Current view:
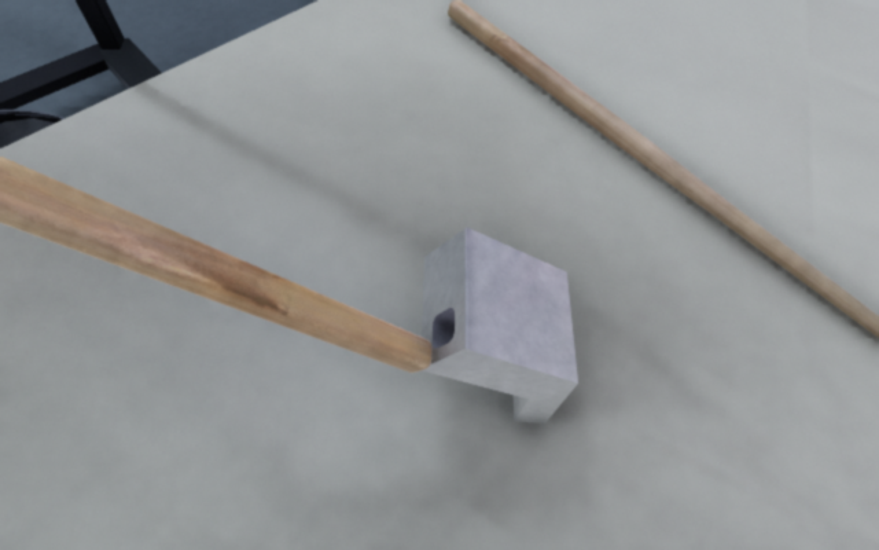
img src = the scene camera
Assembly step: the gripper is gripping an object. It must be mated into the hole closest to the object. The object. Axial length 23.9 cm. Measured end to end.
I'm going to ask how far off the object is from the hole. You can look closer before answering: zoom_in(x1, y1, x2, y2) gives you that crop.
zoom_in(310, 290, 470, 450)
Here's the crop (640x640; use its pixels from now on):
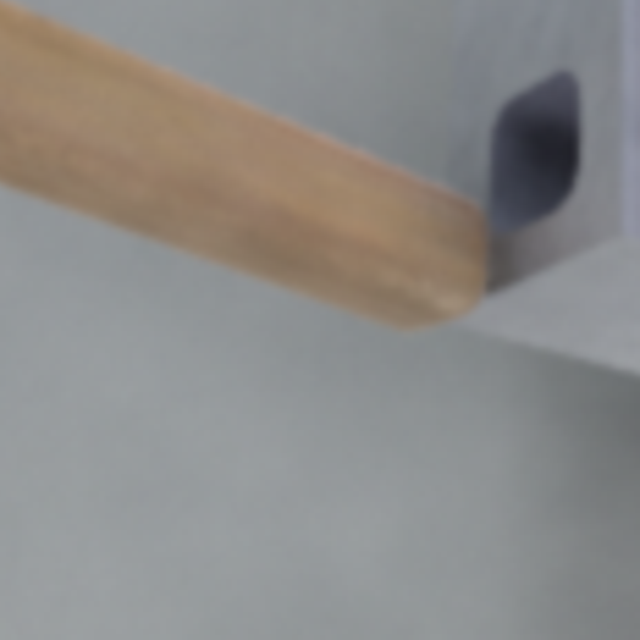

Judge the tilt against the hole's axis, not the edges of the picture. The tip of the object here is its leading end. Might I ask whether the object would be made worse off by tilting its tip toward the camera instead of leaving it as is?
No

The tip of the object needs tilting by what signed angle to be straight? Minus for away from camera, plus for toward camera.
+8°

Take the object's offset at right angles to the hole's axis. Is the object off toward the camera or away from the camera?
away from the camera

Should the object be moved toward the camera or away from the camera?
toward the camera

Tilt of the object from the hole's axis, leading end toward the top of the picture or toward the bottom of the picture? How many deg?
down, 5°

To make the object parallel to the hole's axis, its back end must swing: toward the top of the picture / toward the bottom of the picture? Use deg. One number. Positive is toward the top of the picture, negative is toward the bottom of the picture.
-5

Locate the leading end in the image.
(454,272)

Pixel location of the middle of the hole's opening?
(533,152)

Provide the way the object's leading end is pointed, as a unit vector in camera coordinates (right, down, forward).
[0.70, 0.37, 0.61]

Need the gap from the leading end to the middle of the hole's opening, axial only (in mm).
1.1 mm

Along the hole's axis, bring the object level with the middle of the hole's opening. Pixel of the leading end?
(469,276)
